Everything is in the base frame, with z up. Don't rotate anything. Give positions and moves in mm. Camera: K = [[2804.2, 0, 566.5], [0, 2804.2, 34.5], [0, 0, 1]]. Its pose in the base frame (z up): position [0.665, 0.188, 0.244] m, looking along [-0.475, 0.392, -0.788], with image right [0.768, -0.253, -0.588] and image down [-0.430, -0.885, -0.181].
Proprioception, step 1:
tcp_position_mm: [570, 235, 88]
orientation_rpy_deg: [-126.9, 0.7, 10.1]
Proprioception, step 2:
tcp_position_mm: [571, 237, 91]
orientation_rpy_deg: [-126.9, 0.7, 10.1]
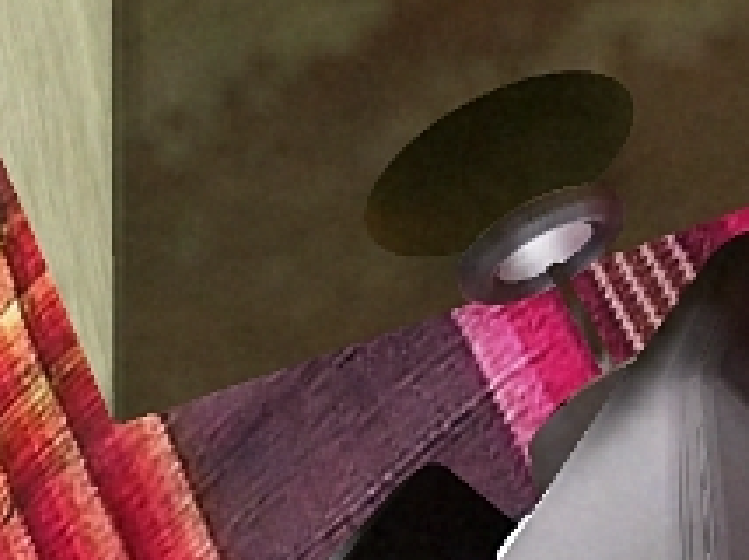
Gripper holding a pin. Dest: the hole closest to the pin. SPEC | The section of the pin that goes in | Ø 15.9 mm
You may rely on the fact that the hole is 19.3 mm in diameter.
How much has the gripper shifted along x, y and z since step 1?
[1, 2, 3]

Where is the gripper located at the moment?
[571, 237, 91]

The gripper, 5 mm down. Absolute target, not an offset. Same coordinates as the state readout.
[571, 237, 86]
